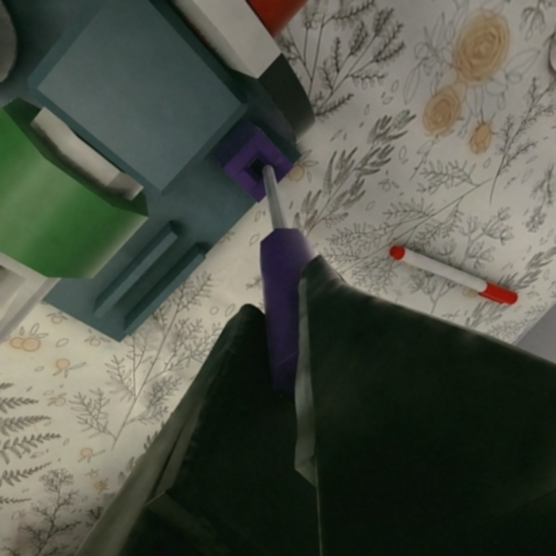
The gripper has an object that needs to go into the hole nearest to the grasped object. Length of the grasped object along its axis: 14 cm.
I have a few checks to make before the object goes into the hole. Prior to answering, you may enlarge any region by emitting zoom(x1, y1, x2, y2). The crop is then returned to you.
zoom(210, 110, 310, 210)
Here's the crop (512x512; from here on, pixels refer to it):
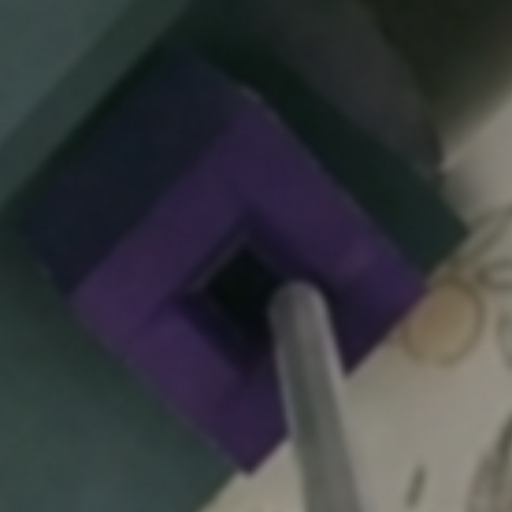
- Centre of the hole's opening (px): (252, 296)
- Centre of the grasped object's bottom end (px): (295, 302)
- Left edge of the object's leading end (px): (270, 302)
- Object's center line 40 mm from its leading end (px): (327, 455)
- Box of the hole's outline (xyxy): [172, 212, 332, 377]
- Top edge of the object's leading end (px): (295, 277)
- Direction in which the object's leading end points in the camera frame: [-0.09, -0.53, 0.84]
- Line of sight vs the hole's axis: 19°
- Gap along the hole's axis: 2 mm
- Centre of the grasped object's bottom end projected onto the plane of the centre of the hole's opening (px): (290, 297)
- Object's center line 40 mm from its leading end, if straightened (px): (421, 424)

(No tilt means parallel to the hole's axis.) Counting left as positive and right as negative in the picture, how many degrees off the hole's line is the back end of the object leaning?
11°

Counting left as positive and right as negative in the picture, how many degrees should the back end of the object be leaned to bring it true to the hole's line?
-11°

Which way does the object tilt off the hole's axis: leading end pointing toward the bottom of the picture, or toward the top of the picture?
Up
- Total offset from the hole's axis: 4 mm
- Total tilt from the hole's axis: 11°
